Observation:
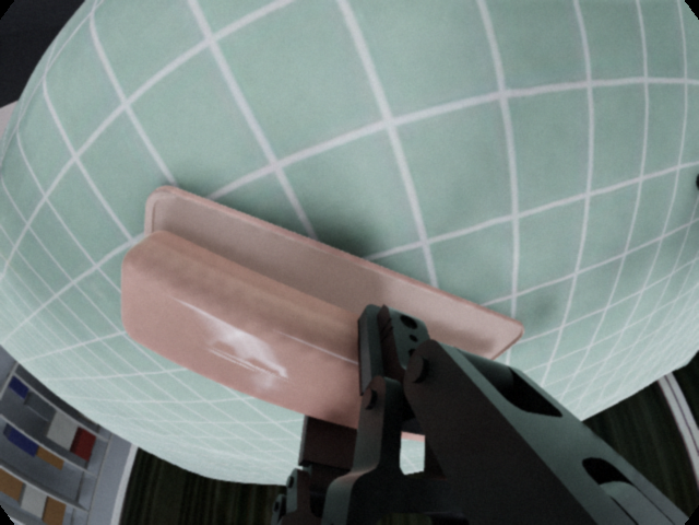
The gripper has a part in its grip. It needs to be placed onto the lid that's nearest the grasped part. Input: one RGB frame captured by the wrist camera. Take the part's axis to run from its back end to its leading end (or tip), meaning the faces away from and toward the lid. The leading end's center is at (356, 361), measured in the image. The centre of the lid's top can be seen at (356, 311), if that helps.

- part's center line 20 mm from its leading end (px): (356, 399)
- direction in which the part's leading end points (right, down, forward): [0.00, -0.43, 0.90]
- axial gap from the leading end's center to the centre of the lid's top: 20 mm
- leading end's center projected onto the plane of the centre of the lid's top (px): (355, 324)
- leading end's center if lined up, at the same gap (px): (357, 349)
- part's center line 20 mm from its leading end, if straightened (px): (357, 405)

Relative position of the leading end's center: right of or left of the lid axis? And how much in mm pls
left, 1 mm

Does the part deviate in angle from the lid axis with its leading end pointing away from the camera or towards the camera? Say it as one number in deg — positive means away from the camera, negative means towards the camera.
+13

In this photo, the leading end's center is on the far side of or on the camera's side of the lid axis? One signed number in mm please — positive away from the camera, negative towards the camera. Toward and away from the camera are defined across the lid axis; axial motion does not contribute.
+9

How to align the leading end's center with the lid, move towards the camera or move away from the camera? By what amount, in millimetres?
towards, 9 mm
